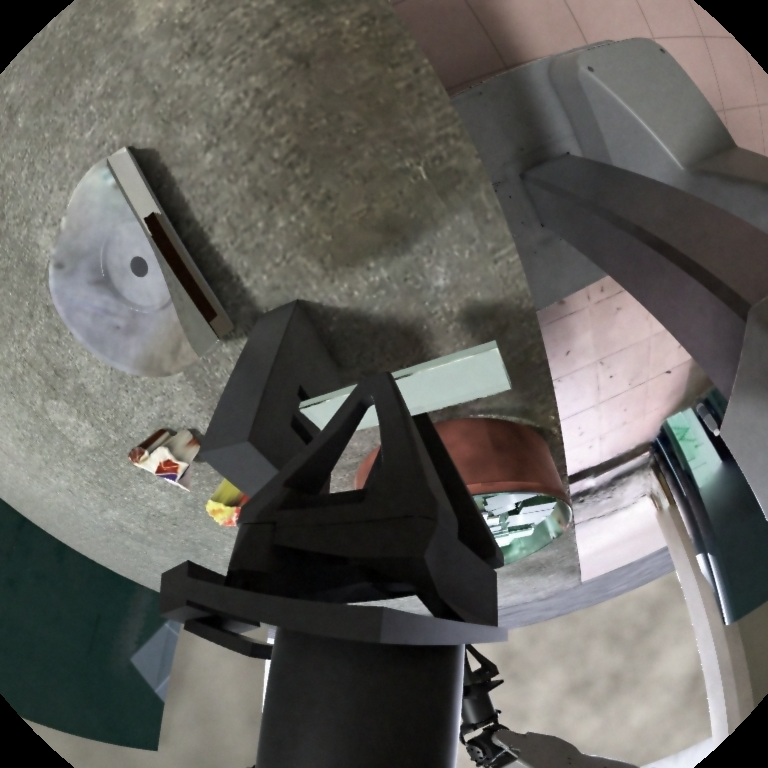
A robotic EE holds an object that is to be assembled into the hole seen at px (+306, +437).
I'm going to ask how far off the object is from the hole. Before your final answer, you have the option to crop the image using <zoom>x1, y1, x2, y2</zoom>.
<zoom>190, 310, 470, 590</zoom>
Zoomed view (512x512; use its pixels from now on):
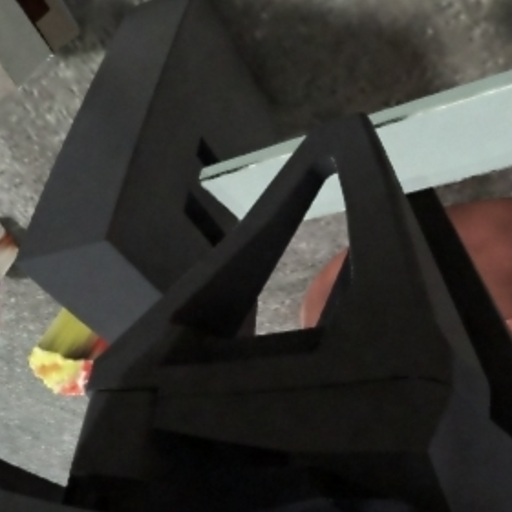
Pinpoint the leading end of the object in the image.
[227, 201]
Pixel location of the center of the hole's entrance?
[212, 232]
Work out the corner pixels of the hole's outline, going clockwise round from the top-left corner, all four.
[188, 188], [238, 250], [235, 273], [183, 211]
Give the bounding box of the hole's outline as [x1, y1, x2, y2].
[183, 188, 238, 273]
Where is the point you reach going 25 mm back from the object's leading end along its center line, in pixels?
[302, 181]
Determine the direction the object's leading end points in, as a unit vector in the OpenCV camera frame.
[-0.87, 0.27, 0.41]
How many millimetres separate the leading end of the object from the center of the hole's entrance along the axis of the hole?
5.7 mm
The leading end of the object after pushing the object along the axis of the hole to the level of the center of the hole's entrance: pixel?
[210, 206]
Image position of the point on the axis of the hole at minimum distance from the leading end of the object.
[230, 228]
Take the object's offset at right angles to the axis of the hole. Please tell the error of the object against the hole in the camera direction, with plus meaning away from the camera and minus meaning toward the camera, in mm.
+2.6 mm
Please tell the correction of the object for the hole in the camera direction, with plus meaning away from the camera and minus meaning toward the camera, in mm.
-2.6 mm
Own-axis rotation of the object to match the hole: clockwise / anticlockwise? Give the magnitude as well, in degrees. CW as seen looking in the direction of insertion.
2° clockwise
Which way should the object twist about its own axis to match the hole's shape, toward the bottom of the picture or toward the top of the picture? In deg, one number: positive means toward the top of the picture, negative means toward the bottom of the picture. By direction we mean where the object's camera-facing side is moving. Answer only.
2
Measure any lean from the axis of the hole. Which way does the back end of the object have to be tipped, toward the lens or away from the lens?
Away from the lens
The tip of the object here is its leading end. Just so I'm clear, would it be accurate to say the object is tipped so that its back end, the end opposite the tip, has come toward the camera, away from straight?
Yes
